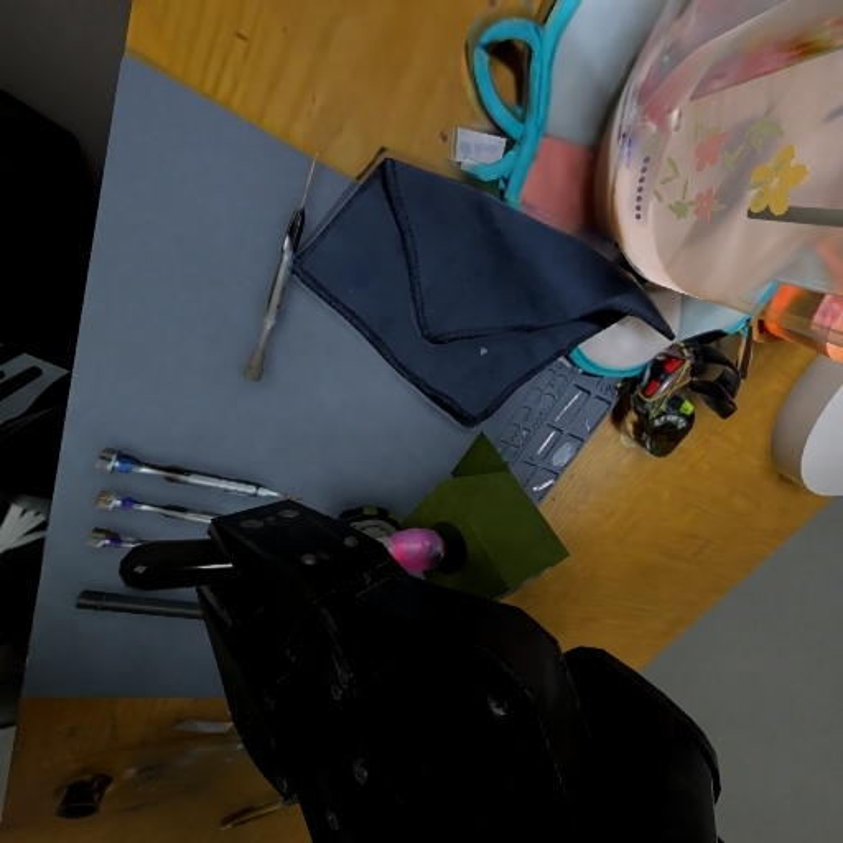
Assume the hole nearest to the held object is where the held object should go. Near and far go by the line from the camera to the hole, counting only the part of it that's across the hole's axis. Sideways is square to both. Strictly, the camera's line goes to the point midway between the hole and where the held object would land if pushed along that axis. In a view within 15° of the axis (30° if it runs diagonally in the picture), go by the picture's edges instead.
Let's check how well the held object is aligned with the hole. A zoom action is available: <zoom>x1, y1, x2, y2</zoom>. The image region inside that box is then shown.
<zoom>340, 470, 510, 640</zoom>
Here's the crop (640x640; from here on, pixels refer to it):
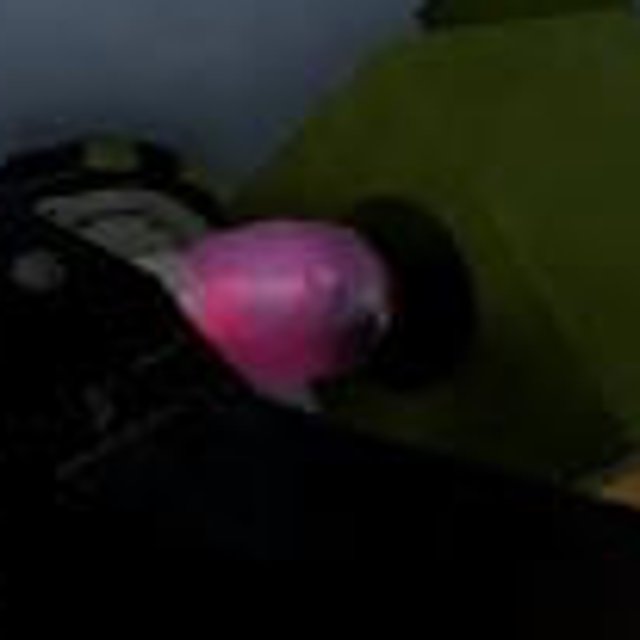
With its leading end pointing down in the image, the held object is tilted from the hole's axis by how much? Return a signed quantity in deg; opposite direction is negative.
+10
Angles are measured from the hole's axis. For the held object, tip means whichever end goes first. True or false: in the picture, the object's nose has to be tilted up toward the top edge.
True
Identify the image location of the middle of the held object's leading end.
(373, 295)
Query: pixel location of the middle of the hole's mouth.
(396, 294)
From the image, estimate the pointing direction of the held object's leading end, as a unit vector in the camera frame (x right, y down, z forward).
[0.79, 0.15, 0.60]
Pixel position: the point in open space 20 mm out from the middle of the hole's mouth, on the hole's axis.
(270, 335)
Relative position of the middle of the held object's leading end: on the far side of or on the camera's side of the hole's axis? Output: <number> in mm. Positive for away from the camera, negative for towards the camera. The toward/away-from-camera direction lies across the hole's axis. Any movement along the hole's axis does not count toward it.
+0.4
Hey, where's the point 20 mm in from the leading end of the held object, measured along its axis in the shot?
(224, 303)
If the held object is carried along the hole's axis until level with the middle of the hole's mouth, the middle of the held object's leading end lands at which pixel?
(392, 289)
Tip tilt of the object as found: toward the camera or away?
As found, the tip is tilted 5° toward the camera.
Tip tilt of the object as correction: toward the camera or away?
As correction, the tip should be tilted 5° away from the camera.
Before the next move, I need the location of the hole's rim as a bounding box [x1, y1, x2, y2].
[324, 194, 476, 396]
